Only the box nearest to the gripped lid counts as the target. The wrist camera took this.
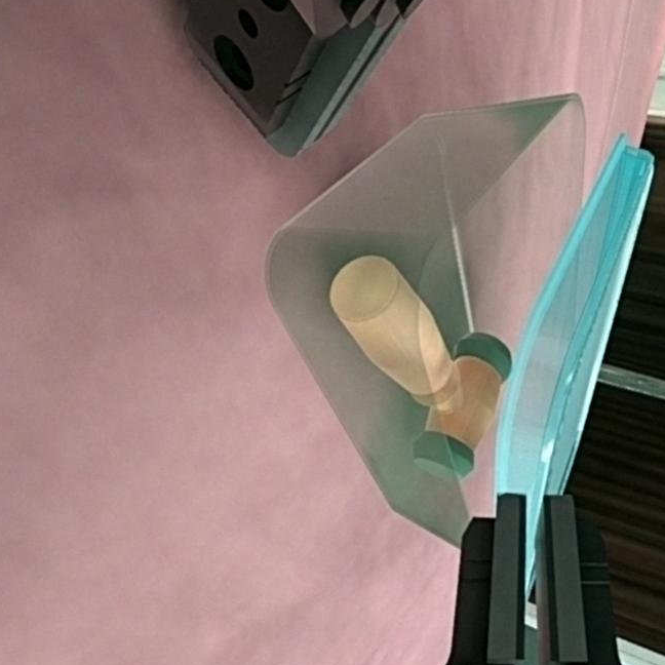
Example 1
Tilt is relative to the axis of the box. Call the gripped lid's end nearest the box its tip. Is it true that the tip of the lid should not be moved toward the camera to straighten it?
Yes

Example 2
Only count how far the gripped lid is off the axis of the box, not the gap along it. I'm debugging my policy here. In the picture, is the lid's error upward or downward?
Downward

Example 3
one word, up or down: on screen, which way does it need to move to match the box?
up

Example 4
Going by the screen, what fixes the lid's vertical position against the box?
Bring it higher
